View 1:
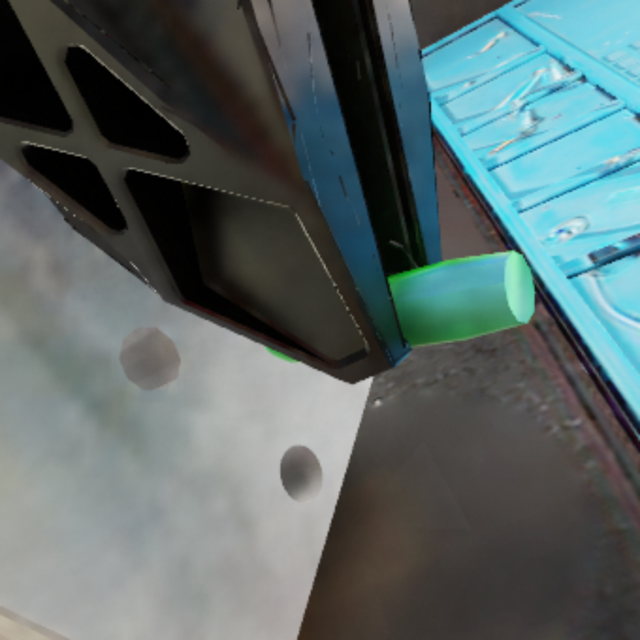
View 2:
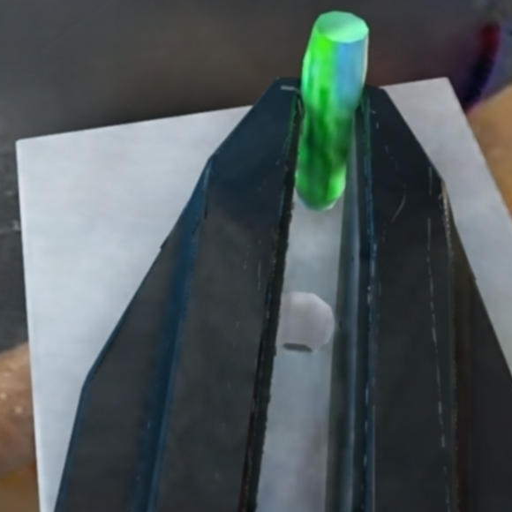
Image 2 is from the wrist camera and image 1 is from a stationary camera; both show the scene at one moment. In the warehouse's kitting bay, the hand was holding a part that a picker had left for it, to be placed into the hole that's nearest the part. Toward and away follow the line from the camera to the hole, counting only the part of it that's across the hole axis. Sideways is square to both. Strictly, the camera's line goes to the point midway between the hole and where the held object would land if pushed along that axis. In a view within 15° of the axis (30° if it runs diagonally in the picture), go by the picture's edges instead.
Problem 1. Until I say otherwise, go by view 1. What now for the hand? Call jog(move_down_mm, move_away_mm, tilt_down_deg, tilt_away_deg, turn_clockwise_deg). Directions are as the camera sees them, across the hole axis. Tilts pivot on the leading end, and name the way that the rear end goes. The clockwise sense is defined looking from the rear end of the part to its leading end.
jog(-4.8, -0.9, -10, 0, 0)
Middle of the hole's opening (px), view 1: (150, 358)
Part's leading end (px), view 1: (278, 337)
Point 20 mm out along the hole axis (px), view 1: (237, 309)
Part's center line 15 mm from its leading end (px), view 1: (394, 314)
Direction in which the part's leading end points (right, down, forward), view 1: [-0.69, 0.08, 0.72]
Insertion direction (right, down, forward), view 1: [-0.62, 0.24, 0.75]
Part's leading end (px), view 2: (316, 197)
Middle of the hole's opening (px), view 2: (300, 321)
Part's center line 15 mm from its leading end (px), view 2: (332, 106)
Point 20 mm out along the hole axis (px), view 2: (311, 243)
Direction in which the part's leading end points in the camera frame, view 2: [-0.12, 0.79, 0.60]
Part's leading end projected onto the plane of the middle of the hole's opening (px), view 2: (303, 289)
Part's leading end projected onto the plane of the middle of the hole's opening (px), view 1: (172, 387)
